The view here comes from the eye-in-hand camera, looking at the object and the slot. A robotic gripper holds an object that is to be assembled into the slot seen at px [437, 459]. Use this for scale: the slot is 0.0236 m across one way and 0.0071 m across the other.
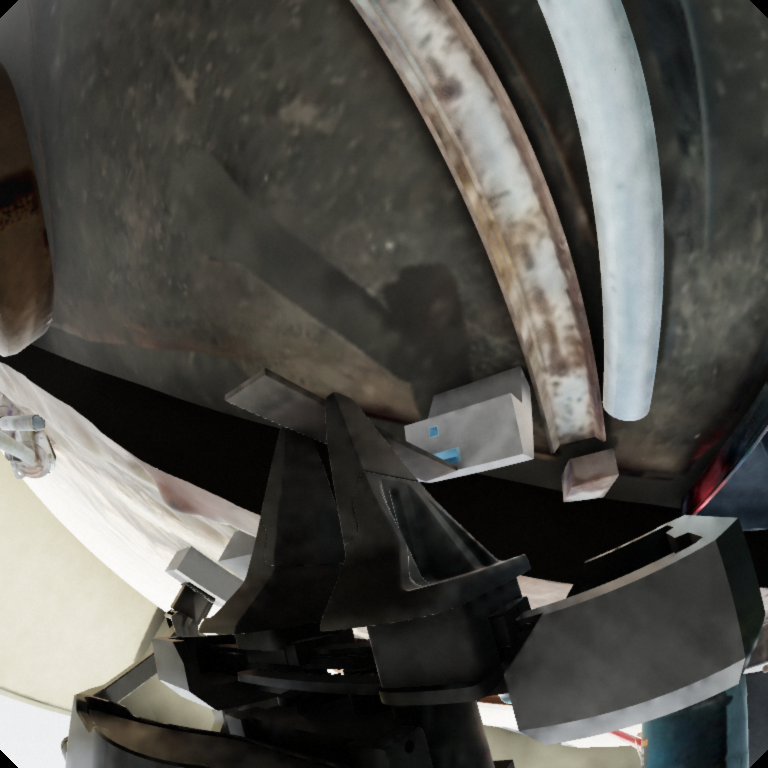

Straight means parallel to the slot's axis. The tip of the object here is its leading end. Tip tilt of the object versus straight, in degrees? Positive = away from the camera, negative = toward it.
-4°
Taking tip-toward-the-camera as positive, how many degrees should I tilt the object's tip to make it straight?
-4 degrees
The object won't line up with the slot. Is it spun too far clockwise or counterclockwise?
It's spun 8° too far counterclockwise.
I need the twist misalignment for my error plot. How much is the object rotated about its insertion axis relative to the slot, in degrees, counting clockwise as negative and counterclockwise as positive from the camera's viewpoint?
8°
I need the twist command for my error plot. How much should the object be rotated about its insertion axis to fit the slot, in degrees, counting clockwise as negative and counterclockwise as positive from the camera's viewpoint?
-8°
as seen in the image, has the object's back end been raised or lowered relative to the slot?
it's been raised.
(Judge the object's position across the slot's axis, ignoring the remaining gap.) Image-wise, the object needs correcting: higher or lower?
Higher
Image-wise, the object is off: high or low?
Low
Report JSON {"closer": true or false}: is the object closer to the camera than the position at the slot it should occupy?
{"closer": true}
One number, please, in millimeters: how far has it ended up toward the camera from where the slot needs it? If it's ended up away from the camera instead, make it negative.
+5.9 mm
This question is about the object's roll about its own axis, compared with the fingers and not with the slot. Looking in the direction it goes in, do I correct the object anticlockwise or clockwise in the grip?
anticlockwise
